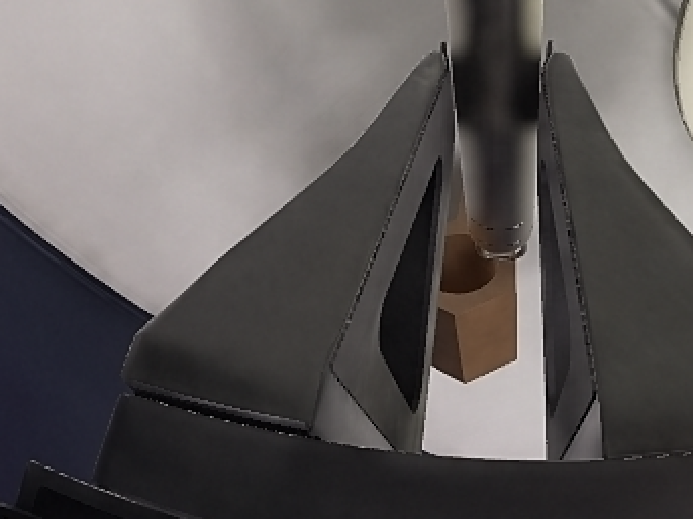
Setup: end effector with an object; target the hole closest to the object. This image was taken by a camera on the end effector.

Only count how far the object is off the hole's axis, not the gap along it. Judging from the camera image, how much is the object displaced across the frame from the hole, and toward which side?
10.8 mm toward the right
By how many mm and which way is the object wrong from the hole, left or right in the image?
10.8 mm right
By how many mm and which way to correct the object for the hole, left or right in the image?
10.8 mm left
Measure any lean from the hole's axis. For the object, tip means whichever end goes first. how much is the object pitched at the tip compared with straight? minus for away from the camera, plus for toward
-11°
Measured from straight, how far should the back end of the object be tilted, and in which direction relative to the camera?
11°, away from the camera
